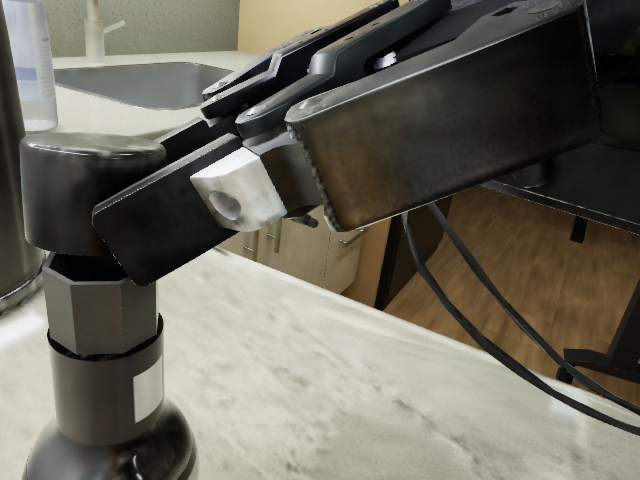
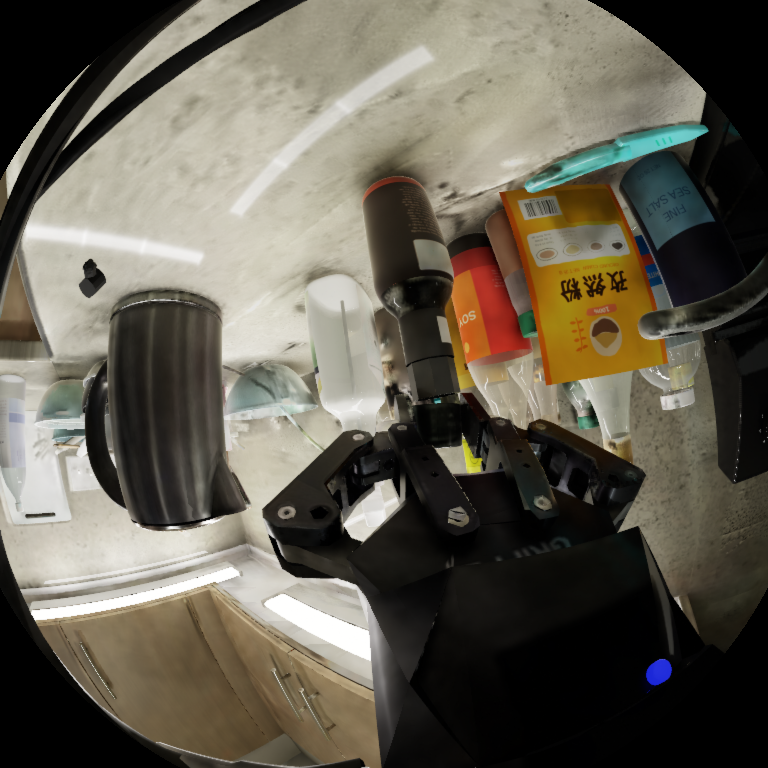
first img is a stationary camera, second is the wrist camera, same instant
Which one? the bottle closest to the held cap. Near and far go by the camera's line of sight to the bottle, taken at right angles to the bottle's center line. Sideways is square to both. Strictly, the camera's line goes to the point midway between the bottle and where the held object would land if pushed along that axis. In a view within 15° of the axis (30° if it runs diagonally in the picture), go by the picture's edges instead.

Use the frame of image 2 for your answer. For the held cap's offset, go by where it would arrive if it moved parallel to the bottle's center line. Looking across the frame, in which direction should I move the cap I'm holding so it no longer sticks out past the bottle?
To the right.
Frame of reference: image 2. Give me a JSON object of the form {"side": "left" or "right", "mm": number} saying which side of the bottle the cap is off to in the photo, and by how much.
{"side": "left", "mm": 3.7}
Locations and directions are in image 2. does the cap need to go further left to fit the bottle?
no
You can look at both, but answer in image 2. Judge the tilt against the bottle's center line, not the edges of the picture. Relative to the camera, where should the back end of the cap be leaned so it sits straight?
Away from the camera
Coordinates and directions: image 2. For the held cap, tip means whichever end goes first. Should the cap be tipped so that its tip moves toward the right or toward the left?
Its tip should move toward the left.
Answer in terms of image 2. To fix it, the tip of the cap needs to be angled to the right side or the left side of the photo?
It needs to be angled to the left side.
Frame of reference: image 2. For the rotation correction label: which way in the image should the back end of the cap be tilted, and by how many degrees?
Right, 7°
